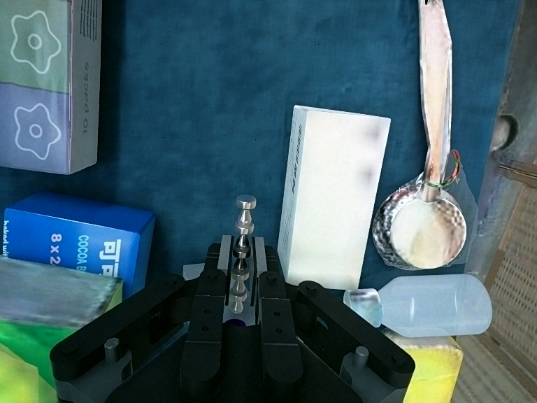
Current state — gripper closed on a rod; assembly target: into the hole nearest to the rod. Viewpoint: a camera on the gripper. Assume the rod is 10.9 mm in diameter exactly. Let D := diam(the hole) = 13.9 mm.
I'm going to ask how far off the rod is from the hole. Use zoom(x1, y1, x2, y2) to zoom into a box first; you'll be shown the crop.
zoom(170, 220, 300, 350)
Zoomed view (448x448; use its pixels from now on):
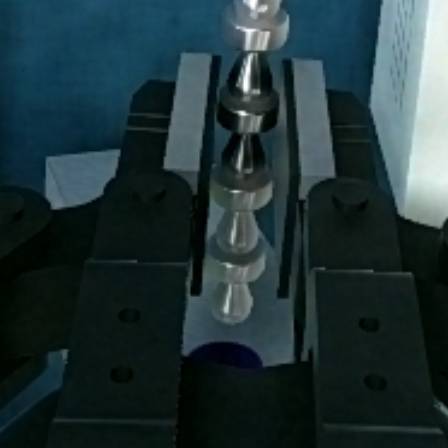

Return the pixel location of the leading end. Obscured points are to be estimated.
(230, 313)

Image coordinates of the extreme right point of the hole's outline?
(259, 366)

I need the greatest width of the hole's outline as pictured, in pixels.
73 px

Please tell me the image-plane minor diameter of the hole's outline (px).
45 px

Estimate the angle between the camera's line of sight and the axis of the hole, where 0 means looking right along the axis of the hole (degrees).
54°

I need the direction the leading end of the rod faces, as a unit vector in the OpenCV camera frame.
[-0.10, 0.91, 0.40]

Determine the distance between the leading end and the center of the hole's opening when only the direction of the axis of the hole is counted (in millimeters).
14 mm

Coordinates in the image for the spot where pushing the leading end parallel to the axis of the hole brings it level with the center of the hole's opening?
(226, 377)

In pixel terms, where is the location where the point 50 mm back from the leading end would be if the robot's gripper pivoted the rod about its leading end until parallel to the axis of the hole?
(246, 62)

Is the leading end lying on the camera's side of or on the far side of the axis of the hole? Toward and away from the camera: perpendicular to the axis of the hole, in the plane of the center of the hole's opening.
Camera's side

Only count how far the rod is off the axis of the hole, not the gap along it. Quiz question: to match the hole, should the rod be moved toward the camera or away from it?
Away from it

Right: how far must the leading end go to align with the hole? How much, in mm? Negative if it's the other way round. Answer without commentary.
-1

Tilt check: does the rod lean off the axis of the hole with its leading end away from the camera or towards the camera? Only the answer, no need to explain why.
Away

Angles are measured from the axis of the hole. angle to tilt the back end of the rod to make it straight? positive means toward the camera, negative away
-8°
